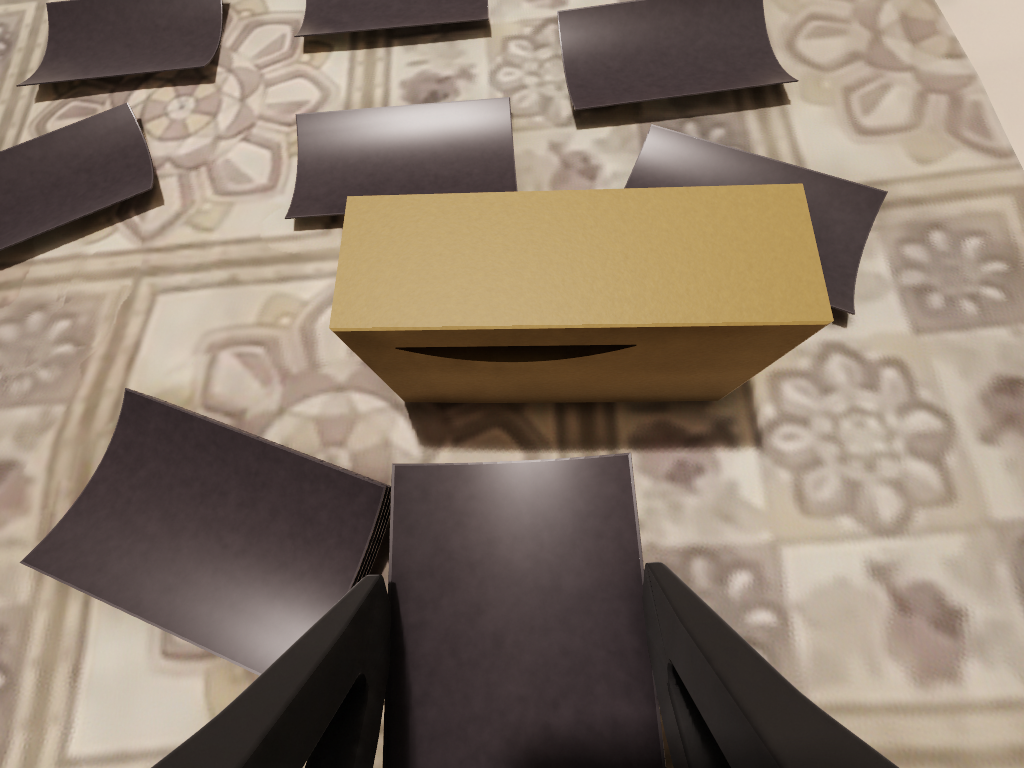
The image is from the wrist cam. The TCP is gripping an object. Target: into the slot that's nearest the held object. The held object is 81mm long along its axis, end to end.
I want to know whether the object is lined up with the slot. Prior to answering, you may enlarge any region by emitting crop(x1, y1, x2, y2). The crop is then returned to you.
crop(80, 138, 710, 768)
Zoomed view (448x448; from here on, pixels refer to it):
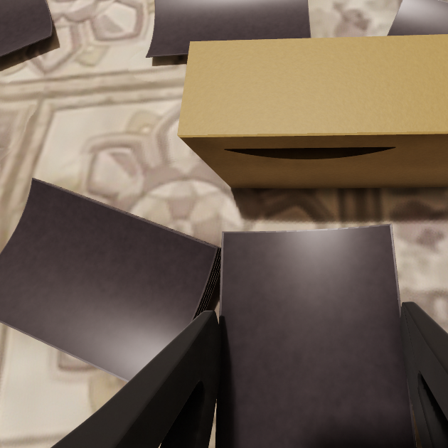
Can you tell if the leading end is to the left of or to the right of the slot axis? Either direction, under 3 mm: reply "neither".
neither
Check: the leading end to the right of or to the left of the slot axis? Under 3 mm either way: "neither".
neither
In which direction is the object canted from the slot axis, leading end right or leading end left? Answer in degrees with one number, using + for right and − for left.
-3
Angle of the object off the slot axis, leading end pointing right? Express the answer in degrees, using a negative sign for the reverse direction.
-3
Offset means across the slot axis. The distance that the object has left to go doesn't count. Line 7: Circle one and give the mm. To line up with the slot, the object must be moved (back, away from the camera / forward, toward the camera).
Back, away from the camera, 1.7 mm
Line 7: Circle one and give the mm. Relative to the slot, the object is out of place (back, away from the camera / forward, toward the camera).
Forward, toward the camera, 1.7 mm
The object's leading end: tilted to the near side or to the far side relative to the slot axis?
near side
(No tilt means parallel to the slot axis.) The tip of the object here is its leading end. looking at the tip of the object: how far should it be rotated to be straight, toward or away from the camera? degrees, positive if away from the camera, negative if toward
+2°
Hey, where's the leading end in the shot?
[306, 228]
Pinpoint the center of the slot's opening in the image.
[309, 153]
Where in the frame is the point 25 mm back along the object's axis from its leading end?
[310, 321]
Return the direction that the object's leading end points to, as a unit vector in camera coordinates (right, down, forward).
[-0.04, -0.96, 0.27]
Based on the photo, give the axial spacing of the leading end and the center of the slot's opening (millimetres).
24.1
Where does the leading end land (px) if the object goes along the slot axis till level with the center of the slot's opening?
[307, 152]
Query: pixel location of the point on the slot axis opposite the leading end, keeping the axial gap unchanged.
[309, 229]
